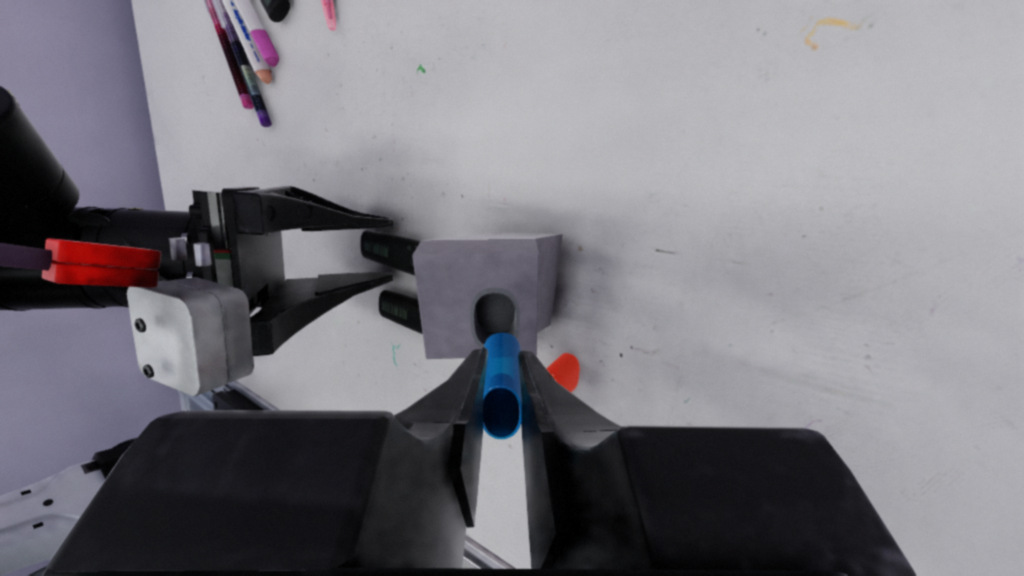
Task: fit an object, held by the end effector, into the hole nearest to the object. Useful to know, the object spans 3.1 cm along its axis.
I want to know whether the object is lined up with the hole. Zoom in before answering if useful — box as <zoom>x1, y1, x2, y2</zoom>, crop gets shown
<zoom>360, 230, 610, 480</zoom>
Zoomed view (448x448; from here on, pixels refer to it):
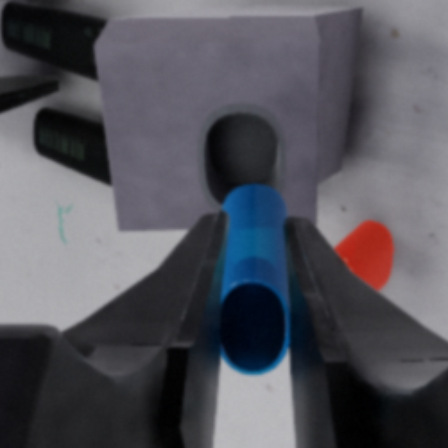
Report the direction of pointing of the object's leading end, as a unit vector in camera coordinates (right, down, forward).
[-0.01, -0.47, 0.88]
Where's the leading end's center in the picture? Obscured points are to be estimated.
(254, 230)
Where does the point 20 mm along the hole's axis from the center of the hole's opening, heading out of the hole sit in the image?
(240, 201)
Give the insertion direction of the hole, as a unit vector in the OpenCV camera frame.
[-0.02, -0.43, 0.90]
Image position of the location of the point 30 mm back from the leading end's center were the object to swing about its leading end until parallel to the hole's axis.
(255, 322)
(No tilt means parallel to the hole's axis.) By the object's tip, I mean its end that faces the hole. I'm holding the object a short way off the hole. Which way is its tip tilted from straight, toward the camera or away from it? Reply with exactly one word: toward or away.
toward
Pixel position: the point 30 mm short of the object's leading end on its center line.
(252, 326)
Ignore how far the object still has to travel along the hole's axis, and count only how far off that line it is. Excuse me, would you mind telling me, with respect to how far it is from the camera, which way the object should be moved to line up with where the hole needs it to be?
Farther from the camera
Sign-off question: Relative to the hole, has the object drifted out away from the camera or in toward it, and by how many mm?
In toward the camera, 6 mm
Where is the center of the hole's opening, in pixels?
(242, 163)
